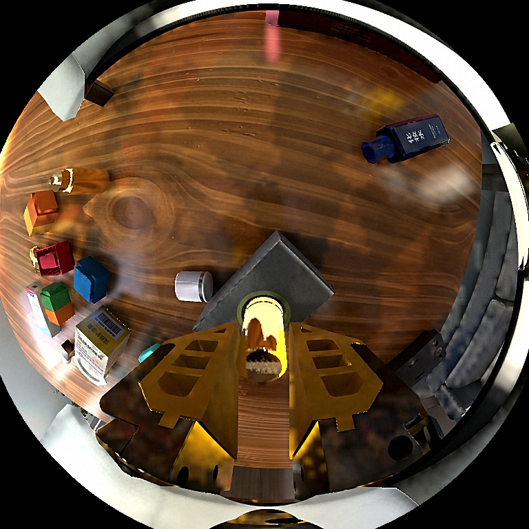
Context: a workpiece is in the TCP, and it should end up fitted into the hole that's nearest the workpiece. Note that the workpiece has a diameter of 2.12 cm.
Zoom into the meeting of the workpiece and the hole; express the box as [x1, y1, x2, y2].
[180, 260, 330, 410]
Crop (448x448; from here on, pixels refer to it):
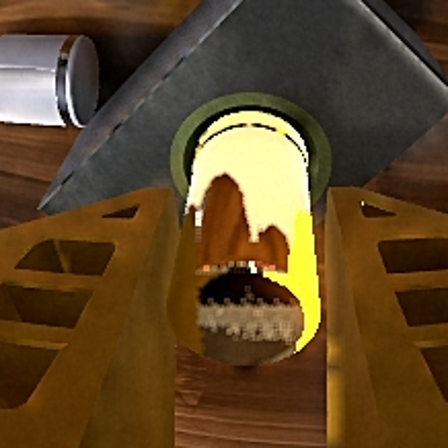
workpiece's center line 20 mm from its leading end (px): (248, 226)
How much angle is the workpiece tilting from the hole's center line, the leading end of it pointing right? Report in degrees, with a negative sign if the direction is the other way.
0
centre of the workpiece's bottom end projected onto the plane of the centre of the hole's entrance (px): (251, 157)
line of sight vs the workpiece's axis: 32 deg
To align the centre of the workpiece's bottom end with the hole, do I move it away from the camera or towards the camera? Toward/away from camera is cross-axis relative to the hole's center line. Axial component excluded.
away
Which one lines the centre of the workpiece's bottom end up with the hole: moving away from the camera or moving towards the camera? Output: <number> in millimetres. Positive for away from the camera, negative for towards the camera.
2.0
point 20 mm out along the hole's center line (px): (248, 229)
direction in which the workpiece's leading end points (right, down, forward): [0.02, -0.31, 0.95]
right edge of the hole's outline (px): (318, 167)
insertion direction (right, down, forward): [0.01, -0.30, 0.96]
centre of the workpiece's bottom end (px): (251, 160)
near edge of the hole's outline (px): (252, 105)
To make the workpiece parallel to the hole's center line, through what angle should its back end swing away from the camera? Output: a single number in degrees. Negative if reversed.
-1
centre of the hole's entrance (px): (250, 165)
